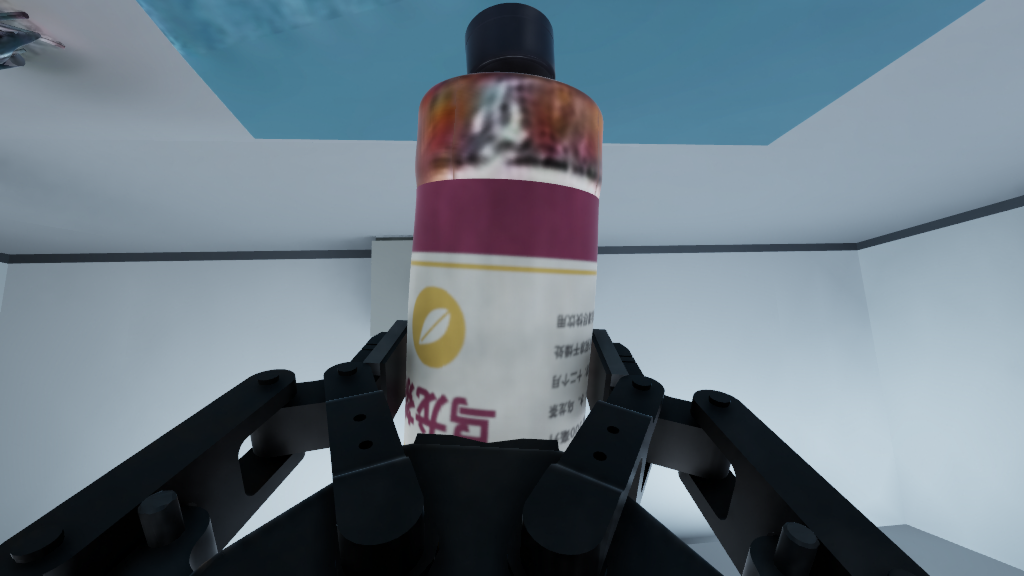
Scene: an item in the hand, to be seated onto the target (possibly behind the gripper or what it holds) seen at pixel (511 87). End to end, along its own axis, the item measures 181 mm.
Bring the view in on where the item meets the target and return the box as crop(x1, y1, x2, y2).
crop(250, 20, 670, 440)
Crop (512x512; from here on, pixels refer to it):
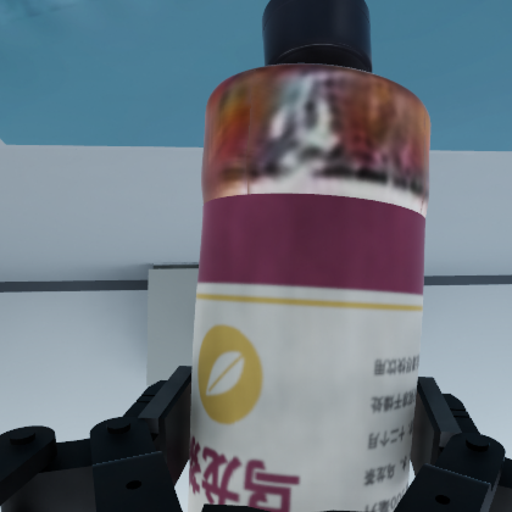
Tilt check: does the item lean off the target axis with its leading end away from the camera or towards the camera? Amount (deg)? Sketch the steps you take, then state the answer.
If it were straight, the item would be seen about 57° from end-on
It's seen about 69° from end-on
Its rear end leans 69 - 57 = 12° away from the camera, so its leading end points towards the camera
So: Towards, 12 degrees
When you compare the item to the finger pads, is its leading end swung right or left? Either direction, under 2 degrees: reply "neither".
neither
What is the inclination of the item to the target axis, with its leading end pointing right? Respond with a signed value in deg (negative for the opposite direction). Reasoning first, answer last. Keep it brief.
Leading end at x=318, y=107
50 mm back along its center line: x=309, y=282
If it were straight, that would be at x=326, y=277
The difference has a component of 18.0 px left
At about 3.55 px/mm, that's 18.0 / 3.55 = 5.1 mm
Its rear end leans asin(5.1 / 50) = 6° that way, so its leading end points right
So: 6
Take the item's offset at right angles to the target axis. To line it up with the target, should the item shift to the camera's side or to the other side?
the camera's side
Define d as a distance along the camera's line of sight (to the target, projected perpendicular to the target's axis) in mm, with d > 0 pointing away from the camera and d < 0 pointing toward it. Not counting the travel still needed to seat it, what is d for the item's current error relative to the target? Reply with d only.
3.0
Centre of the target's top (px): x=318, y=82
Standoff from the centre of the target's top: 5.8 mm
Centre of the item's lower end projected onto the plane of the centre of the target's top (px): x=318, y=89
